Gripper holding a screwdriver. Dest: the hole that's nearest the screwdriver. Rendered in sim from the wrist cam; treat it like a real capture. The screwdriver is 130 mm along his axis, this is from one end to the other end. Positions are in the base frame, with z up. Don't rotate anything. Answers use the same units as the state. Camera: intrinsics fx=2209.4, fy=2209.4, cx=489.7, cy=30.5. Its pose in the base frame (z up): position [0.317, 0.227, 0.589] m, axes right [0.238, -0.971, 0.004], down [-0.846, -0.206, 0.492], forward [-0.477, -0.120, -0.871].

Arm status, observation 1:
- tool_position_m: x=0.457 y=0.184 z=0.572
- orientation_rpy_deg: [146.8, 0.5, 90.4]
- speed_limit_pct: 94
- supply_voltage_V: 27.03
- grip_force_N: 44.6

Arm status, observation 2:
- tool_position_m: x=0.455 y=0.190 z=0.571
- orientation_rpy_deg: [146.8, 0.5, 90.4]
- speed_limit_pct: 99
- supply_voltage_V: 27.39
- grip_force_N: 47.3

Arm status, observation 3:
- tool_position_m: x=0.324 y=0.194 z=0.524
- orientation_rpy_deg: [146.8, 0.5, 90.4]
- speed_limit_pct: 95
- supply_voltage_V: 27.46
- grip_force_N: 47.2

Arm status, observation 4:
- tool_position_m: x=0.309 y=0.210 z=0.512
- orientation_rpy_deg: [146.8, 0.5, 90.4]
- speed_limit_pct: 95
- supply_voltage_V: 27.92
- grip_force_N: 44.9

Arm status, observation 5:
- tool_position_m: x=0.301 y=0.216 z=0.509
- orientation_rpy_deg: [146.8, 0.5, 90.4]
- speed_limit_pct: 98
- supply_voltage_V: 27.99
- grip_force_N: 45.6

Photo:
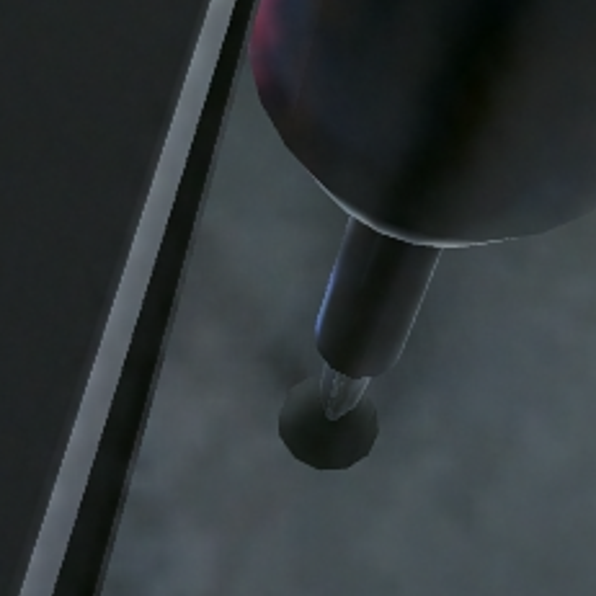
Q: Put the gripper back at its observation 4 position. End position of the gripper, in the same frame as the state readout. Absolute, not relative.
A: x=0.309 y=0.210 z=0.512
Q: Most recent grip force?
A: 45.6 N
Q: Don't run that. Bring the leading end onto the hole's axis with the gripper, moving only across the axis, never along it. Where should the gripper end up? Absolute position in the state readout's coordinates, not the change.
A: x=0.301 y=0.216 z=0.509
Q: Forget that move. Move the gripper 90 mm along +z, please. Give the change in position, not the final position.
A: x=0.000 y=0.000 z=0.090
